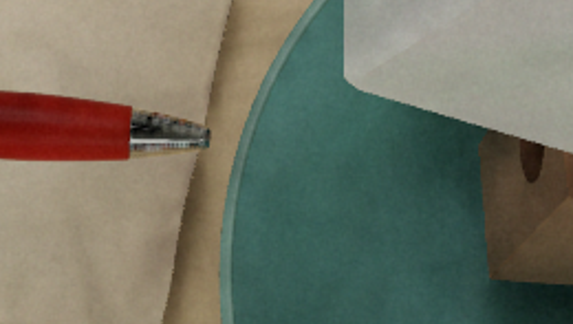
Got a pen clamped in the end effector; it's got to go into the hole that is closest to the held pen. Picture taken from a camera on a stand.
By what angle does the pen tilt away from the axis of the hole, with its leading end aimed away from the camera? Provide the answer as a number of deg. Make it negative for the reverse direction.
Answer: +2
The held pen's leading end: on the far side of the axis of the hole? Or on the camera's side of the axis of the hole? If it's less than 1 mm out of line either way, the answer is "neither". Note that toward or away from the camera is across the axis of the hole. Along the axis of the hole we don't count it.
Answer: Far side
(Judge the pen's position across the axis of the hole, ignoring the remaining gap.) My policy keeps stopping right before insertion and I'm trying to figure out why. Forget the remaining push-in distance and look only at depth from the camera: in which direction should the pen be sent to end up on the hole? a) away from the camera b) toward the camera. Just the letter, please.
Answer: b
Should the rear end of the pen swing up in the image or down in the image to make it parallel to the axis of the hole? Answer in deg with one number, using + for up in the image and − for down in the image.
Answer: 0
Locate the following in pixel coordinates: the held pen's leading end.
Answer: (210, 138)
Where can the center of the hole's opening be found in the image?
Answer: (531, 141)
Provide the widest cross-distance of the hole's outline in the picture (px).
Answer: 82
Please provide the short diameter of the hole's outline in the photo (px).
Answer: 25
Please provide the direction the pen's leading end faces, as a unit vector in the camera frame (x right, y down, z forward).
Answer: [1.00, 0.05, -0.07]
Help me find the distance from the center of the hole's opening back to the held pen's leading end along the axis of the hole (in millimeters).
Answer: 57.0
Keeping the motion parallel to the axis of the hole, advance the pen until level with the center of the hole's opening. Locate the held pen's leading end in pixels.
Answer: (522, 155)
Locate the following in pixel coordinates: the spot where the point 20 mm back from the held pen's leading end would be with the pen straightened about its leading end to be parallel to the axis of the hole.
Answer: (105, 132)
